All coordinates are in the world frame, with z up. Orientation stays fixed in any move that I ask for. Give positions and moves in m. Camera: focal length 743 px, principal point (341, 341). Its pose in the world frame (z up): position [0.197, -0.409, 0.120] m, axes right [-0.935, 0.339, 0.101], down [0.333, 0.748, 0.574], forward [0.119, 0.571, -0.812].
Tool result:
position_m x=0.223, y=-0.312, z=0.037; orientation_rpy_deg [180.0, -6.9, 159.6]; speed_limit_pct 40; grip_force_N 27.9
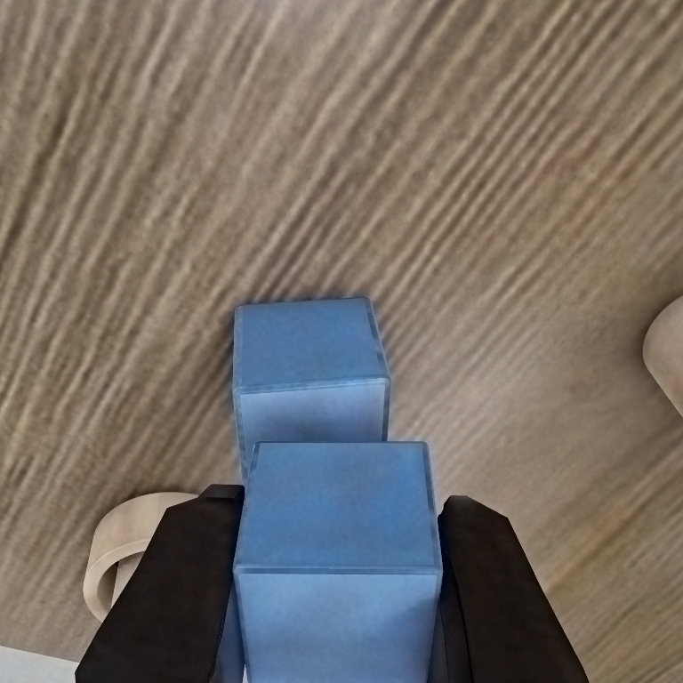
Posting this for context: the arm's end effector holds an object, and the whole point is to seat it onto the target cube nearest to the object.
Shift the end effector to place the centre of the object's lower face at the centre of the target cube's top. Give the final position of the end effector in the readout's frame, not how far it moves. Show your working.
Now at x=0.223, y=-0.312, z=0.037
Move by x=0.003, y=-0.003, z=-0.013
x: 0.223 + 0.003 = 0.226
y: -0.312 - 0.003 = -0.315
z: 0.037 - 0.013 = 0.024
Answer: x=0.226, y=-0.315, z=0.024
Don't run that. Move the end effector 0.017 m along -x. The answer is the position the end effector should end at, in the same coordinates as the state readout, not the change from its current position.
x=0.206, y=-0.312, z=0.037
